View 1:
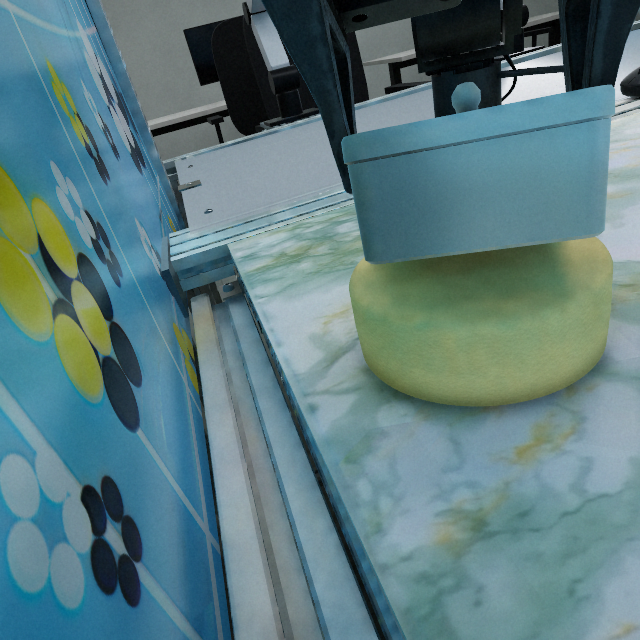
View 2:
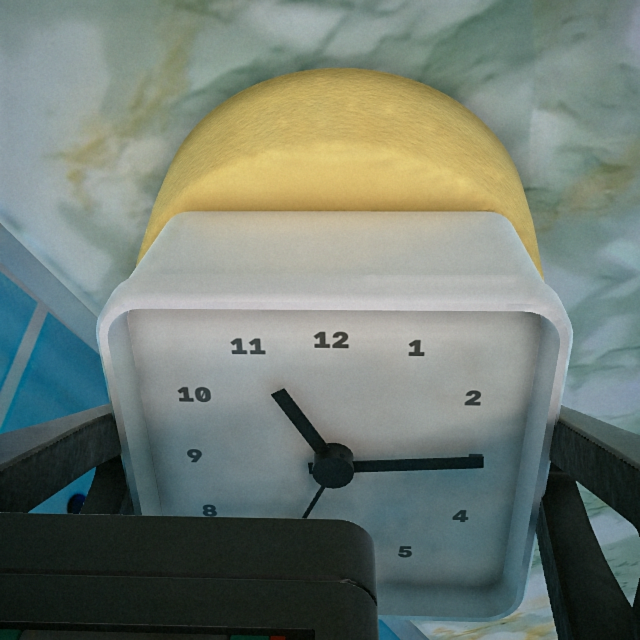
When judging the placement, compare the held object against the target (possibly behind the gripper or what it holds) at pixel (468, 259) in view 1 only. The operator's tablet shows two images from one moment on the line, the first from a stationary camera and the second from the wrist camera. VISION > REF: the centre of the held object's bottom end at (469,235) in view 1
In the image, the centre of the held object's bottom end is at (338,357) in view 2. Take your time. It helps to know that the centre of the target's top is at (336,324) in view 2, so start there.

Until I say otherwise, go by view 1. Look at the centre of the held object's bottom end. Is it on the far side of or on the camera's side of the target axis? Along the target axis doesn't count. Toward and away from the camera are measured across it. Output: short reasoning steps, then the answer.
View 1: leading end at (469,235), target at (468,259)
View 2: leading end at (338,357), target at (336,324)
Let g be the gap along the axis, d the offset away from view 1's camera, and s the offset to the right in view 1
s ≈ 0.9 mm
In view 1 it looks 9.2 mm out along the axis: 0.91 g + 0.42 d = 9.2
In view 2 it looks 8.0 mm out along the axis: 0.71 g - 0.71 d + 0.01 s = 8.0
Solving: g = 10.5 mm, d = -0.8 mm
Final answer: Camera's side
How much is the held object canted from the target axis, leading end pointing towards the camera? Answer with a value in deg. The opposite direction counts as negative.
+14
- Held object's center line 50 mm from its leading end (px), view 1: (459,101)
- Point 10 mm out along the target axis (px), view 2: (334,353)
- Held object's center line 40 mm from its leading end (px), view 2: (333,472)
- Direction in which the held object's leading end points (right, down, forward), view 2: [0.05, -0.52, 0.86]
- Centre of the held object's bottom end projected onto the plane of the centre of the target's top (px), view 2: (340,326)
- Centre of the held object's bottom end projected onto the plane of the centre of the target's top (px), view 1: (471,259)
